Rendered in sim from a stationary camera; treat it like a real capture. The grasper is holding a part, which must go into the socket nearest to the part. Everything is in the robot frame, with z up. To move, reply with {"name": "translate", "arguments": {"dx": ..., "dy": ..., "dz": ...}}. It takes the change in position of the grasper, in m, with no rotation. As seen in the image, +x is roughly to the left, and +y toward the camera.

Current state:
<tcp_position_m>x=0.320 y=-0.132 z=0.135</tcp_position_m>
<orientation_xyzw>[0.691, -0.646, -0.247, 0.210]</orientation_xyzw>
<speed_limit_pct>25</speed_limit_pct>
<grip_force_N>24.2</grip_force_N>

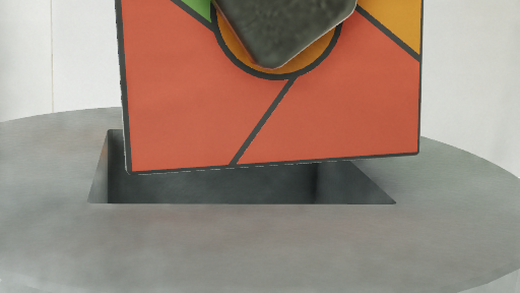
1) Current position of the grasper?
x=0.320 y=-0.132 z=0.135

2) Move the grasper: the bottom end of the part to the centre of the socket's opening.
{"name": "translate", "arguments": {"dx": 0.005, "dy": 0.001, "dz": -0.005}}
